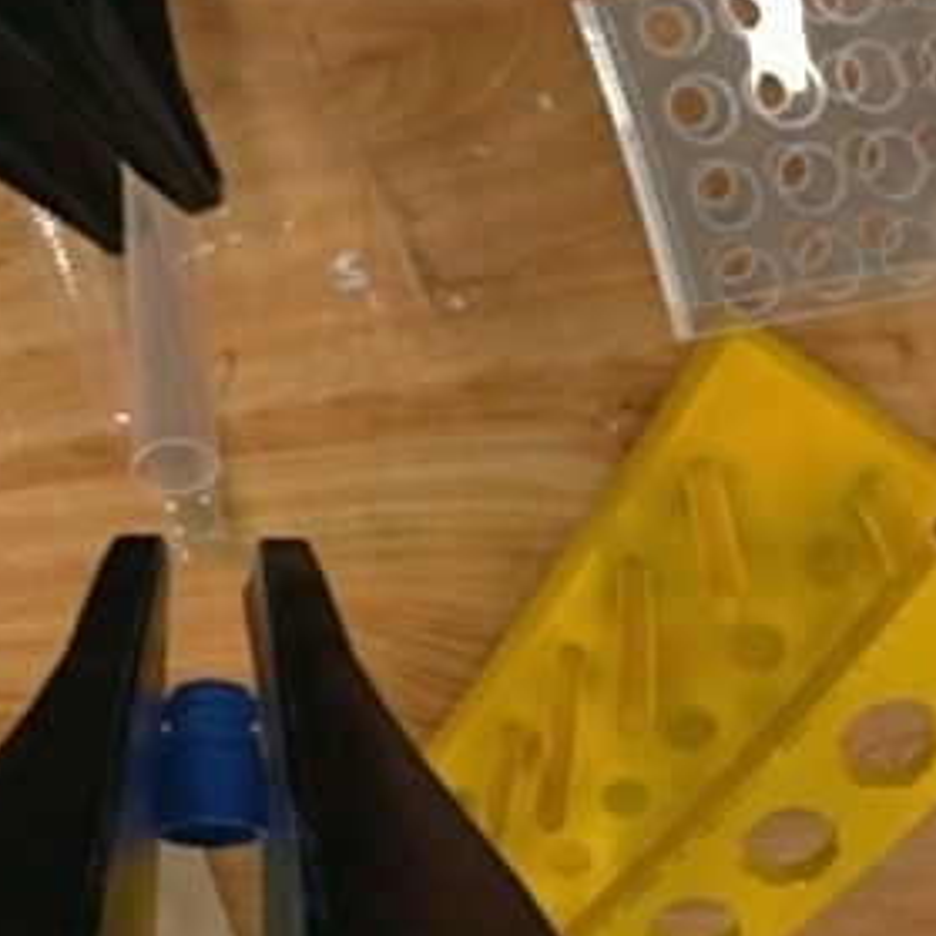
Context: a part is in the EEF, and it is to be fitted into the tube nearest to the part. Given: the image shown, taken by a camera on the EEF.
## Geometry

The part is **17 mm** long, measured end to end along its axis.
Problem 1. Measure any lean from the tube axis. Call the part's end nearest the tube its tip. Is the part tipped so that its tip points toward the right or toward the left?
Its tip points toward the right.
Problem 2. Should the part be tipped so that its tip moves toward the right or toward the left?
Its tip should move toward the left.
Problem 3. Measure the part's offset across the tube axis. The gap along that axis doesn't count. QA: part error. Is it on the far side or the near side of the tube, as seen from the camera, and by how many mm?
Near side, 4.3 mm
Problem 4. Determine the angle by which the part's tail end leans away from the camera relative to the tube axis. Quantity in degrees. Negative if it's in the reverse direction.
1
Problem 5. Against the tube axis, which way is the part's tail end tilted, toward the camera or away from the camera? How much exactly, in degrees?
1° away
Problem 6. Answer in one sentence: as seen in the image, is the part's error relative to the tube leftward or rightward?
Its error is rightward.
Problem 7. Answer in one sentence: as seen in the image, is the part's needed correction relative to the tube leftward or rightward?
Its needed correction is leftward.
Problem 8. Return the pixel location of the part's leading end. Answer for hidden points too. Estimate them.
(210, 693)
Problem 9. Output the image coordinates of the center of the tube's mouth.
(176, 468)
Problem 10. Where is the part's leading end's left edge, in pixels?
(162, 694)
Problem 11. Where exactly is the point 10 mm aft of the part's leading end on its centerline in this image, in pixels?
(210, 776)
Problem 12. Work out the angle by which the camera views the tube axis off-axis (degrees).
54
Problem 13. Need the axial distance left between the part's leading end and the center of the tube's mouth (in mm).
35.2
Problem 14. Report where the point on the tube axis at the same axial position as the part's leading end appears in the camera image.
(192, 709)
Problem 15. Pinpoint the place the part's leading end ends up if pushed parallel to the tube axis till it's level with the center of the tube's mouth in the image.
(190, 447)
